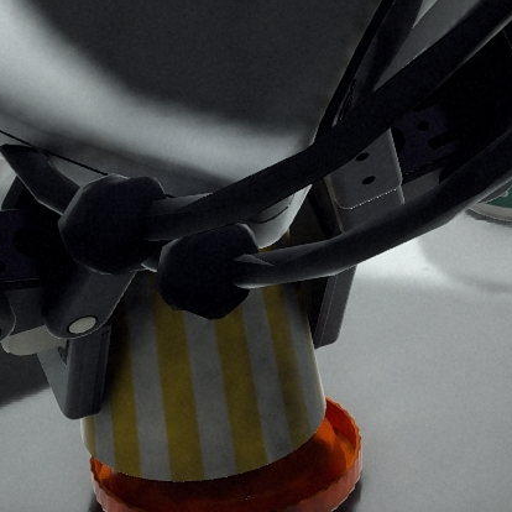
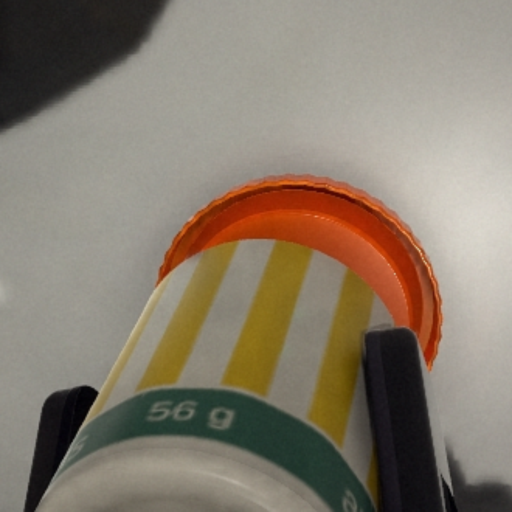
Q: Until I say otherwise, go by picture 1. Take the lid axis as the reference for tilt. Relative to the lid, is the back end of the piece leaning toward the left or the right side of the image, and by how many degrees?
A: Toward the left side, 2 degrees
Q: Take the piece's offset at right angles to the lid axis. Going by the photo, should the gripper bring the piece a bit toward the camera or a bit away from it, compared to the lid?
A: A bit away from the camera, 4.6 mm.
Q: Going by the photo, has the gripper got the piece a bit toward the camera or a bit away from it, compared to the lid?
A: A bit toward the camera, 4.6 mm.
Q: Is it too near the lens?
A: Yes
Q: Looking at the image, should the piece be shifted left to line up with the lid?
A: No
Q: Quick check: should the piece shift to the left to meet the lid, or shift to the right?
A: It should shift to the right.
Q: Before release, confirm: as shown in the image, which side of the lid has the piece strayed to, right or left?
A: Left
